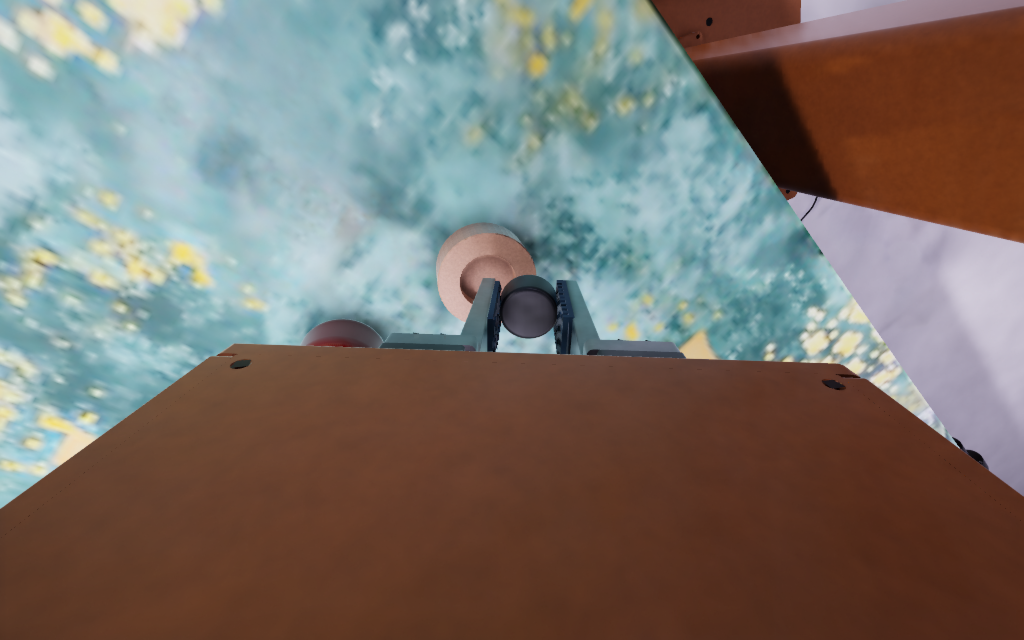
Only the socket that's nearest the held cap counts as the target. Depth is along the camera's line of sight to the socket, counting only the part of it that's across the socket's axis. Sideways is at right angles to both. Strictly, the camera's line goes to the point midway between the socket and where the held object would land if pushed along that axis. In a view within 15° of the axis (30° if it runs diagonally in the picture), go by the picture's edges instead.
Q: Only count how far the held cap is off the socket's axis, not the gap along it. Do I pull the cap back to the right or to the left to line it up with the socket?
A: left
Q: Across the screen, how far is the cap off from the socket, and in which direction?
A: 13.7 mm to the right
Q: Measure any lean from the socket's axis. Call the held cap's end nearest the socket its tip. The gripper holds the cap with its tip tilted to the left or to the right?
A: The tip is tilted to the right.
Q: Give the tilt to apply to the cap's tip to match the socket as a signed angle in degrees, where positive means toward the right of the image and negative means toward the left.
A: -12.9°
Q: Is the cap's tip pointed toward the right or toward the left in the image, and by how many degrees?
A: Toward the right, 12.9°
